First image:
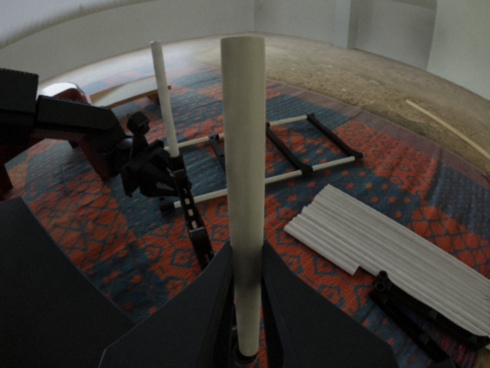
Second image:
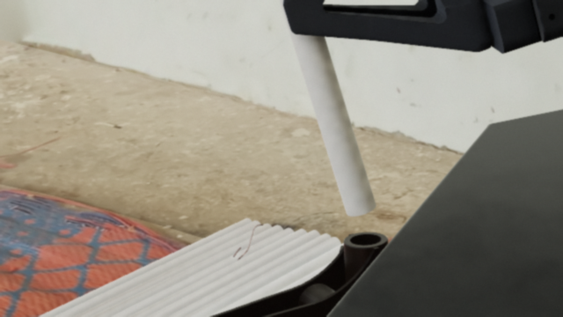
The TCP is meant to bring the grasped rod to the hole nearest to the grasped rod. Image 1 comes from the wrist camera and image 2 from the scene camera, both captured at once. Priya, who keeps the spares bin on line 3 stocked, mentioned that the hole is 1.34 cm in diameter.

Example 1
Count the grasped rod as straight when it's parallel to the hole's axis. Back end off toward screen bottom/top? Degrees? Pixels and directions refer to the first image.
Toward screen top, 13°

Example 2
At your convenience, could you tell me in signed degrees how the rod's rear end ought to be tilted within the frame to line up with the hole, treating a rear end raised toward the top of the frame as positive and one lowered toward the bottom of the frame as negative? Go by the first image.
-13°

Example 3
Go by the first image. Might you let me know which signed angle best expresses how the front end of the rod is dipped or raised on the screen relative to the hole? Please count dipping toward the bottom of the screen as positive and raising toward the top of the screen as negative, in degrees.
+13°

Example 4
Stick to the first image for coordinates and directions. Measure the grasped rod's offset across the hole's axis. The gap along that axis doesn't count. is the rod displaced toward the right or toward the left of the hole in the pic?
toward the right

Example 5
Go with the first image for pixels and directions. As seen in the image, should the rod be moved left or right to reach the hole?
Left

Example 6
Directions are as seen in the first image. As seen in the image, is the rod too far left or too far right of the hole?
Too far right
